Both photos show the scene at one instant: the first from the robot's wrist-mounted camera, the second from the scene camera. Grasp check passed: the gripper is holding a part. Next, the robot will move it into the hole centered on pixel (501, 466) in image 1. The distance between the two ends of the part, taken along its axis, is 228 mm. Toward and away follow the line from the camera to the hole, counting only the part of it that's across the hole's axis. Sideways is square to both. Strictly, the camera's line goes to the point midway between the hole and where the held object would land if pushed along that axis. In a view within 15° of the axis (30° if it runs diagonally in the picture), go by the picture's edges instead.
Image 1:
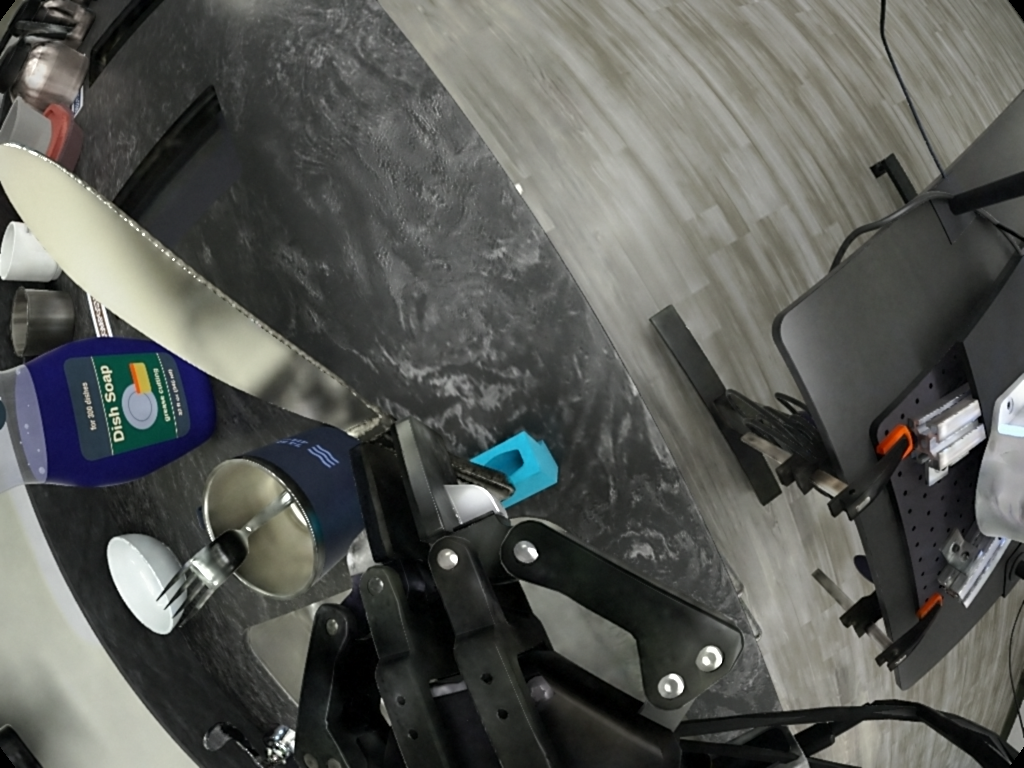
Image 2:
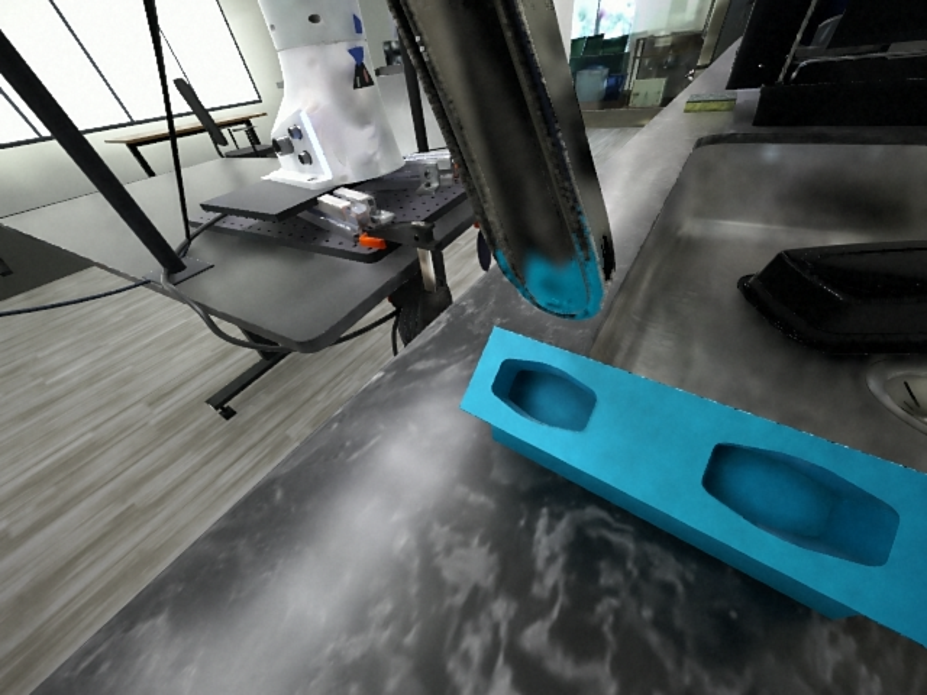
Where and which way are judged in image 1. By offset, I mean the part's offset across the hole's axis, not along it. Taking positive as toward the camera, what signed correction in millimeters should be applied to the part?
-15.9 mm
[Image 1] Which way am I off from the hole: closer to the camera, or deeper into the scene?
Closer to the camera.
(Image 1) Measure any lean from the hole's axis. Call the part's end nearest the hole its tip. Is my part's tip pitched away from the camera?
Yes.
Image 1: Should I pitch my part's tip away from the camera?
No.
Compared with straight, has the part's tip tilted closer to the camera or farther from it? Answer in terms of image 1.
Farther from the camera.
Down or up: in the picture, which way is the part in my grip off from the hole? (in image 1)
down
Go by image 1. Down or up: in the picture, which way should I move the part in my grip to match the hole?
up
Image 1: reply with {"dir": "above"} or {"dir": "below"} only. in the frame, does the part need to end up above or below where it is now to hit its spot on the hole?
{"dir": "above"}
